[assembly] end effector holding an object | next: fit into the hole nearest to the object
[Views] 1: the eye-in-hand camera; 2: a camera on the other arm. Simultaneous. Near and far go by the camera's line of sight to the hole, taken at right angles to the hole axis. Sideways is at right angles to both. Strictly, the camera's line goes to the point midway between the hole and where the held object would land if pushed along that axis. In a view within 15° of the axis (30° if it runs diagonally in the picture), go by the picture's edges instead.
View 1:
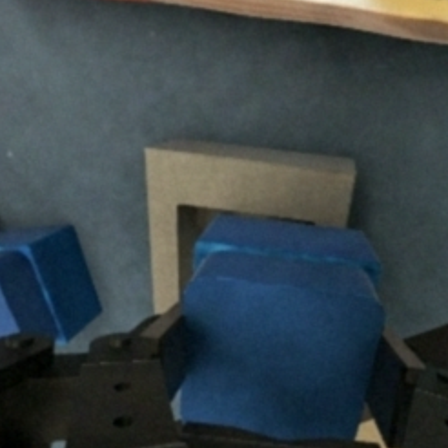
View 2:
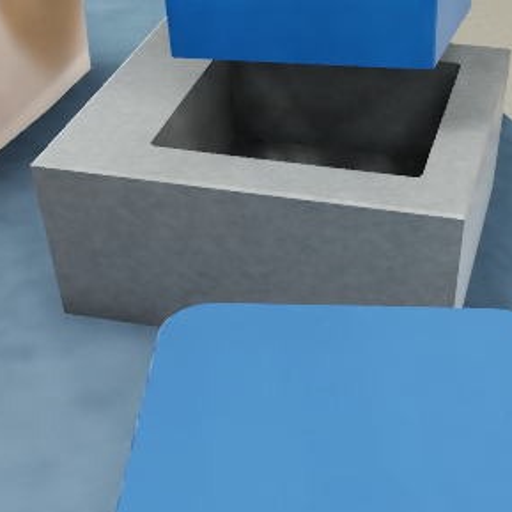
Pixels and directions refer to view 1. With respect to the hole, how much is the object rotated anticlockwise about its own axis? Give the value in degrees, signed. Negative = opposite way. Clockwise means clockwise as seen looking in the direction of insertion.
-1
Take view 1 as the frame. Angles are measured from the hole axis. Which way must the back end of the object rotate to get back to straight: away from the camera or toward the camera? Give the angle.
Away from the camera, 5°
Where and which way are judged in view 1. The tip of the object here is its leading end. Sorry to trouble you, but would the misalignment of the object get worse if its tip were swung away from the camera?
Yes
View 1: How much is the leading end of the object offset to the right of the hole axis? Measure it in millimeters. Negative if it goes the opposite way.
20
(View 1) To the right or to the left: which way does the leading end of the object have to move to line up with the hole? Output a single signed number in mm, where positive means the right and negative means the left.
-20
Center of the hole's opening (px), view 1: (241, 276)
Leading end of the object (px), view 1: (281, 289)
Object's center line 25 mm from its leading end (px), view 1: (279, 317)
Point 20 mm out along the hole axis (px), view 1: (229, 295)
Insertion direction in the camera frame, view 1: [0.17, -0.41, 0.90]
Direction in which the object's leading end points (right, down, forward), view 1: [0.04, -0.37, 0.93]
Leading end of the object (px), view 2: (330, 30)
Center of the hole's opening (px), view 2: (314, 101)
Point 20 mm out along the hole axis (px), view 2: (314, 14)
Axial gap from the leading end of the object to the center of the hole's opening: 9 mm
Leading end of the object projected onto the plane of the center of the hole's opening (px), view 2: (329, 67)
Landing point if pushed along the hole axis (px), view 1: (283, 281)
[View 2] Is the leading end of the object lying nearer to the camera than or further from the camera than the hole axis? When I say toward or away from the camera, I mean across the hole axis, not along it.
Further
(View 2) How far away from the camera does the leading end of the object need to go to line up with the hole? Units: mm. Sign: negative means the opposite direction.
-21
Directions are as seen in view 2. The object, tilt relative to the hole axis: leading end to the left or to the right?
Right
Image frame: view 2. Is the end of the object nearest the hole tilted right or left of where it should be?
right
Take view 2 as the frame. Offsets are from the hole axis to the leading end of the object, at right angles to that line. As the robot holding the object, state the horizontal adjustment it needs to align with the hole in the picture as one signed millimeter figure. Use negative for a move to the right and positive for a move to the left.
+4 mm
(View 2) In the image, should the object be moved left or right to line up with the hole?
Left
